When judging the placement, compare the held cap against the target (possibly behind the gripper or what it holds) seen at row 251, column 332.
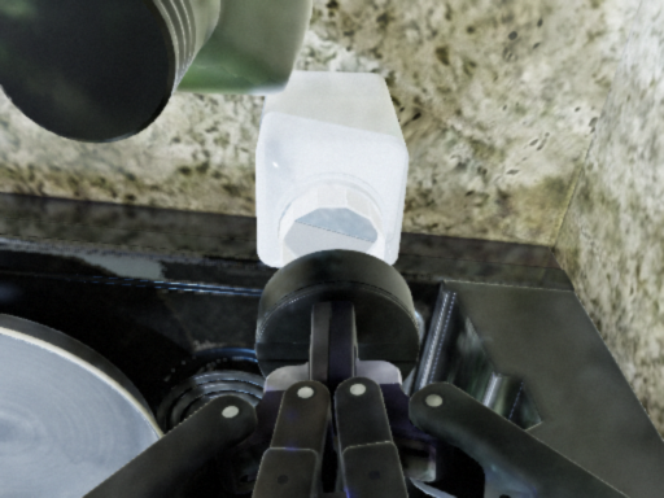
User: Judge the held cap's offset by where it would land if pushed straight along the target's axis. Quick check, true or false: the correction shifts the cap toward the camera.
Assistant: False
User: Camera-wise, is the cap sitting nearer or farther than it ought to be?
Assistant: nearer
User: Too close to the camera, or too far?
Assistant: Too close.
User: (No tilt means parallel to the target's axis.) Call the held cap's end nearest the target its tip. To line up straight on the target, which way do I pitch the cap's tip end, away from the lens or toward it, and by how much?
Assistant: Away from the lens, 4°
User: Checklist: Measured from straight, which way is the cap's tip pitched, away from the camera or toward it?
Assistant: The tip is pitched 4° toward the camera.
